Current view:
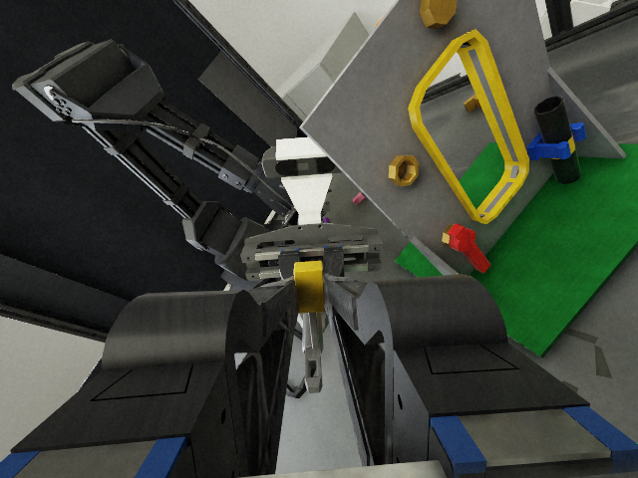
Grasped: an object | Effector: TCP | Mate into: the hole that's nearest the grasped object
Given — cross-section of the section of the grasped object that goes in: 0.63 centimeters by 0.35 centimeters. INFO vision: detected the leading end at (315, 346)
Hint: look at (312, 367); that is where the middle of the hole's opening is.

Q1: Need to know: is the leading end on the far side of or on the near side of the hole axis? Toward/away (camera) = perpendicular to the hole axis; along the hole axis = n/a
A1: Near side

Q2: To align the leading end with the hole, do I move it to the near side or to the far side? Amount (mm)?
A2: Far side, 2.1 mm

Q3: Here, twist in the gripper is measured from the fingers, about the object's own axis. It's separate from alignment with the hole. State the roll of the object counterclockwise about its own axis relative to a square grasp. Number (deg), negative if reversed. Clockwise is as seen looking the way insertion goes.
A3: -1

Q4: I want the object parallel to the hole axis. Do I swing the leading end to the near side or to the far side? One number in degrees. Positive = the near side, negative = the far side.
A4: -3

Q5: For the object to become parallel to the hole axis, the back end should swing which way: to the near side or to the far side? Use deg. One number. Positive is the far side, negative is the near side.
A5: -3
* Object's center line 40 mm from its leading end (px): (309, 281)
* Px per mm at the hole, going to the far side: 1.7
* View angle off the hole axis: 34 degrees
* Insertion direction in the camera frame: [0.07, 0.88, 0.48]
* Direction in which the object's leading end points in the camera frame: [0.06, 0.90, 0.43]
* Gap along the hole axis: 19.4 mm
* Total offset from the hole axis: 3.6 mm
